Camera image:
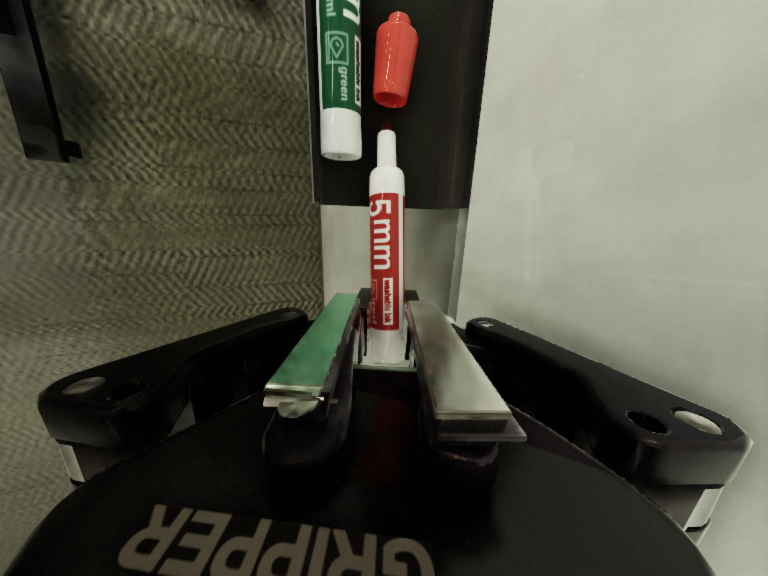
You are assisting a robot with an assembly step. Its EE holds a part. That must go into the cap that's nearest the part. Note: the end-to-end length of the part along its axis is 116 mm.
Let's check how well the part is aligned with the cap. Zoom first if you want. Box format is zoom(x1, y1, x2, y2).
zoom(340, 60, 460, 180)
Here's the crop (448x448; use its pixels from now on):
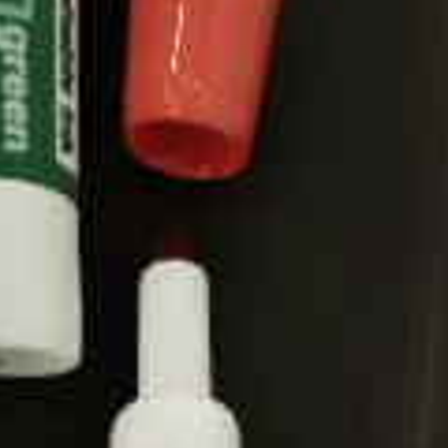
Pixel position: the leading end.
(173, 235)
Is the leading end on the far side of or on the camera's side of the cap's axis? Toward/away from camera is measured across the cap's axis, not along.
Far side
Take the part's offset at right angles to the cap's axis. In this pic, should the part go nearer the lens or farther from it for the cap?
Nearer
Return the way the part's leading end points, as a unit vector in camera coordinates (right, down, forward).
[-0.01, -1.00, -0.09]
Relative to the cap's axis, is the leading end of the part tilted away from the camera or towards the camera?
Away
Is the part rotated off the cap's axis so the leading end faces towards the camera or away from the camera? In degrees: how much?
Away, 9.7°
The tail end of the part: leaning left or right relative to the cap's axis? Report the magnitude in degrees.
Right, 7.9°
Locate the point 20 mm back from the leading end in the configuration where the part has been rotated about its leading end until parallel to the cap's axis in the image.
(152, 402)
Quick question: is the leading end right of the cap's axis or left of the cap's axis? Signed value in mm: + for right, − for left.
0
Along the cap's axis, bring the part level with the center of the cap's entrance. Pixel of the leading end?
(181, 168)
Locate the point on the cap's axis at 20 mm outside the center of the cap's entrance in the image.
(163, 330)
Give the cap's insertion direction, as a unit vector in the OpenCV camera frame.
[0.13, -0.96, -0.25]
